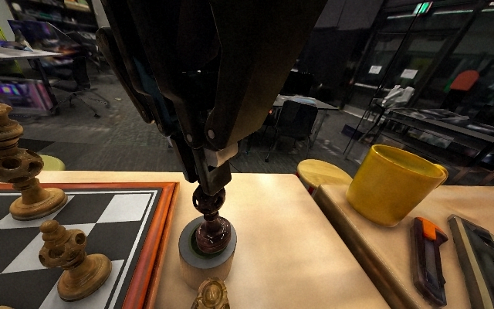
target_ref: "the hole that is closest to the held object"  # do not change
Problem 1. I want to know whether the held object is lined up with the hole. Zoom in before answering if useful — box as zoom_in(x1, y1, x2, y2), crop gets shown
zoom_in(150, 170, 260, 280)
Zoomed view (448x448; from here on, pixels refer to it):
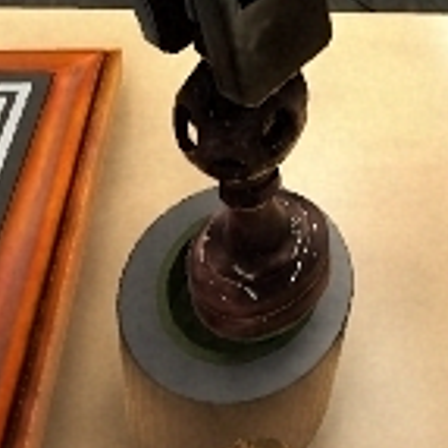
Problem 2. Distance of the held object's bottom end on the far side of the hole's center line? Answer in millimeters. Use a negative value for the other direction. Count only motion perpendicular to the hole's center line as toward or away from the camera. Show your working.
Bottom at (262, 274), hole at (240, 276)
Gap along the axis ≈ 5.7 mm
Pushed straight in, it lands at (260, 289)
Its miss has a component of 13.5 px nearer to the camera
Scale that way ≈ 4.33 px/mm
Offset = 13.5 / 4.33 = 3.1 mm
So: -3.1
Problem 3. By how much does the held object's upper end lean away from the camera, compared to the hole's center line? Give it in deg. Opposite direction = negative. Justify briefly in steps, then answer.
If it were straight, the held object would be seen about 32° from end-on
It's seen about 39° from end-on
Its upper end leans 39 - 32 = 7° further from the camera, so its bottom points nearer to the camera
So: 7
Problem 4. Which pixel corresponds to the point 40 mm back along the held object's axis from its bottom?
(241, 132)
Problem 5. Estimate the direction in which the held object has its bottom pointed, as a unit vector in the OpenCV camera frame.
[0.01, 0.91, 0.43]
